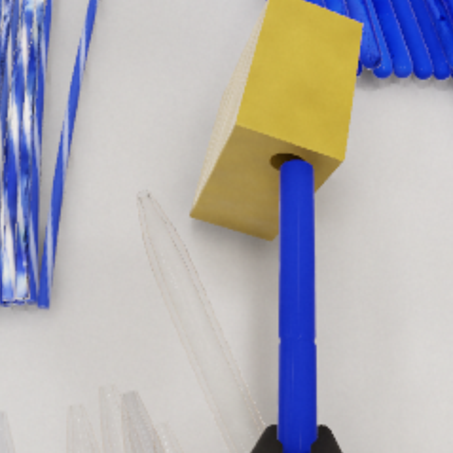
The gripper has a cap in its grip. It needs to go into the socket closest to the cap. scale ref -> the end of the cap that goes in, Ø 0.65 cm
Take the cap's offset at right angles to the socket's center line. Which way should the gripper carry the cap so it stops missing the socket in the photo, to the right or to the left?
It should carry it to the left.
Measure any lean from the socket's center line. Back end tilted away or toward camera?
away
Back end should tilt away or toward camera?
toward
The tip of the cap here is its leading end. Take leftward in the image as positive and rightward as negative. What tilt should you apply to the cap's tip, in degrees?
-10°
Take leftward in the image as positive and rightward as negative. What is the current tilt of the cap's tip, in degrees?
10°
